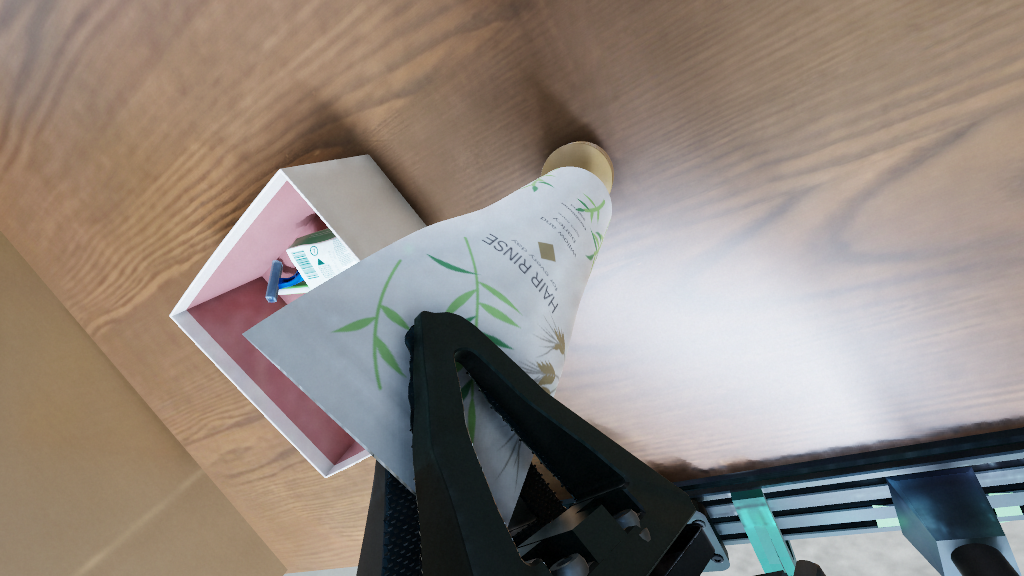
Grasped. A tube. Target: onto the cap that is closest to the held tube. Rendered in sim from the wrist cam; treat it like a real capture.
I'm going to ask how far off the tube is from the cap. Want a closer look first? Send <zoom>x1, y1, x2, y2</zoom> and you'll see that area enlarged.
<zoom>410, 110, 680, 380</zoom>
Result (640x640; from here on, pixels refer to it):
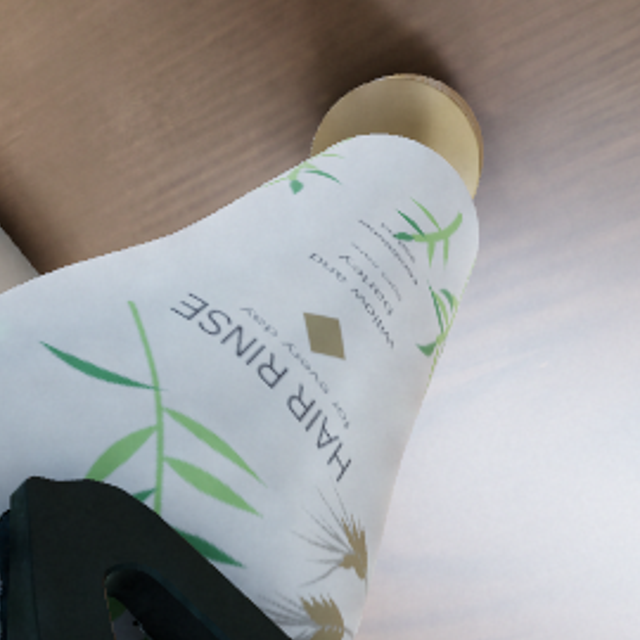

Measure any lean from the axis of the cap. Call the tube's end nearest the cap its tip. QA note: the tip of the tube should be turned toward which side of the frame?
Left

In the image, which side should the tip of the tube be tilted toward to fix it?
Left

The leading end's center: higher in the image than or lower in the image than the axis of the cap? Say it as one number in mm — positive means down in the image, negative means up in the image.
10.4

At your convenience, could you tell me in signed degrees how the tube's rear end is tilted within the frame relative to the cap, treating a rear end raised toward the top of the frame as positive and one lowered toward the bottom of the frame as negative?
-5°

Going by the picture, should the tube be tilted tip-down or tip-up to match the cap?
tip-down

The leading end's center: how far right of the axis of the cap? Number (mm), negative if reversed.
2.6

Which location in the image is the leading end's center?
[380, 232]

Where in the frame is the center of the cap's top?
[392, 169]

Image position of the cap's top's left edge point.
[307, 165]

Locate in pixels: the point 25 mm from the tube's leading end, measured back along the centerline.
[355, 264]

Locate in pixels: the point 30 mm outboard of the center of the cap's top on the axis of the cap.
[374, 187]

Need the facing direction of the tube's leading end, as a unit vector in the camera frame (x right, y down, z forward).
[0.35, -0.45, 0.82]

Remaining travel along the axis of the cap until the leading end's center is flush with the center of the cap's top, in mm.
Can't tell exactly when looking along the axis: about 18 to 47 mm. A side view would help.

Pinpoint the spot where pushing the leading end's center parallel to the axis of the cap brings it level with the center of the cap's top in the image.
[399, 207]

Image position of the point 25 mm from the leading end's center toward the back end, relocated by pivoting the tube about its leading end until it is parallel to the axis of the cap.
[363, 256]
